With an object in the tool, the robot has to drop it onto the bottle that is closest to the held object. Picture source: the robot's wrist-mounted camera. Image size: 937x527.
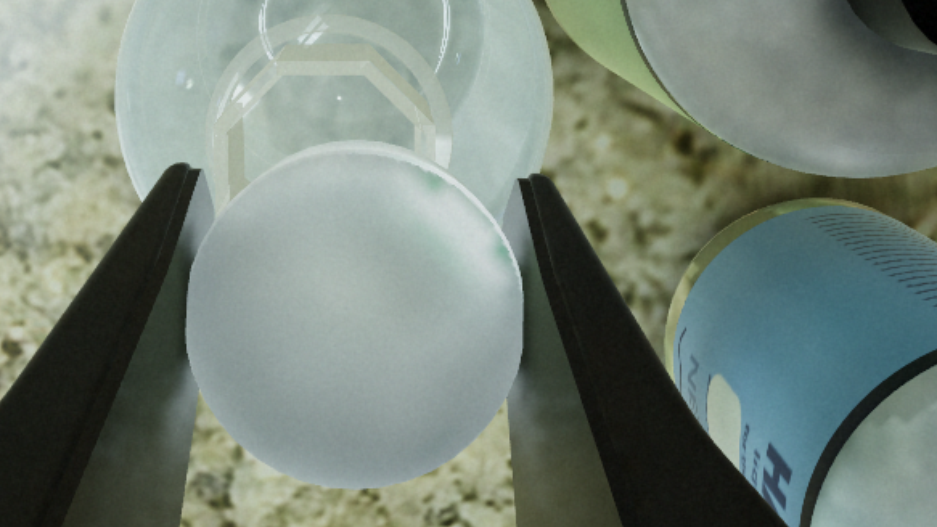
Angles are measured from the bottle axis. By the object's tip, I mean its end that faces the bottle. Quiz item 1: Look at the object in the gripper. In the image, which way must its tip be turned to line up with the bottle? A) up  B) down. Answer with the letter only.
A
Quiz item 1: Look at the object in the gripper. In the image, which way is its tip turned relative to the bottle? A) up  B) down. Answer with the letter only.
B
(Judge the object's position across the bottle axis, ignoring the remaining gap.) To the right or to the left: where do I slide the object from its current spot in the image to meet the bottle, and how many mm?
To the left, 3.2 mm
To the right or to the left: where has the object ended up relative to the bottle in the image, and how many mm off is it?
To the right, 3.2 mm
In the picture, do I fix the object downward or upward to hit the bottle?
Fix it upward in the picture.
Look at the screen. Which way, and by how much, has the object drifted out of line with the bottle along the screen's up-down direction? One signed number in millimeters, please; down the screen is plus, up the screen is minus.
+10.4 mm
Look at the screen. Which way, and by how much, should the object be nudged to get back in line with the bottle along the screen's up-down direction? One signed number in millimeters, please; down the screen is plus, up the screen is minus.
-10.4 mm
